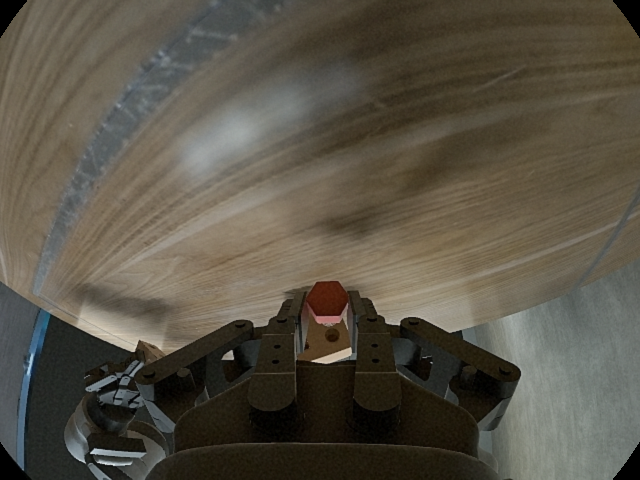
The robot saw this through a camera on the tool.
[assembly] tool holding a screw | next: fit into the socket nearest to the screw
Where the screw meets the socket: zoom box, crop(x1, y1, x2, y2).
crop(290, 260, 390, 360)
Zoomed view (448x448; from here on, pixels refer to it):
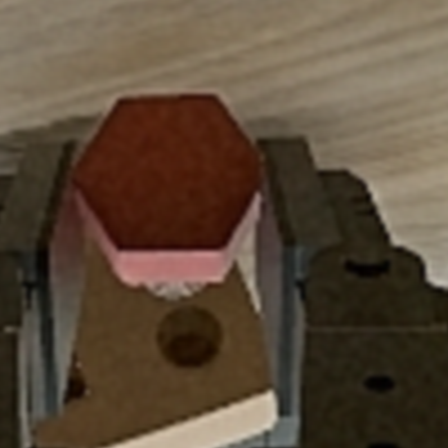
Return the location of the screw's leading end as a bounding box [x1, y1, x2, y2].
[134, 223, 214, 298]
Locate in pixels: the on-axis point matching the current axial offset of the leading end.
(191, 236)
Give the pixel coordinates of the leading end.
(174, 260)
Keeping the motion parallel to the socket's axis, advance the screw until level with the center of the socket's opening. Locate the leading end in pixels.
(176, 355)
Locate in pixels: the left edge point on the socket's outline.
(156, 337)
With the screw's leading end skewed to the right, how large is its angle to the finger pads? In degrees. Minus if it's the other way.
0.5
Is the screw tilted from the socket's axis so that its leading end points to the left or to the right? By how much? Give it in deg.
0.7° right
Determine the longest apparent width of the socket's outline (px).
67
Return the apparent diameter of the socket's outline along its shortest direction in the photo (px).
63
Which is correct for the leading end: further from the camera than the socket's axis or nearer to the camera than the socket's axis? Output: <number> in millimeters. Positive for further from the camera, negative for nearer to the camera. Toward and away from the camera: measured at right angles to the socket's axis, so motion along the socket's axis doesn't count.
-4
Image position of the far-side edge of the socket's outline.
(189, 305)
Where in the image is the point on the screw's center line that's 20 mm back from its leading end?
(171, 211)
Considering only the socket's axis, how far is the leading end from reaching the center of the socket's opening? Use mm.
Hard to tell from this far: probably 41 to 65 mm. A closer look would settle it.
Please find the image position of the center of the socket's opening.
(189, 337)
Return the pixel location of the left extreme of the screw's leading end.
(134, 260)
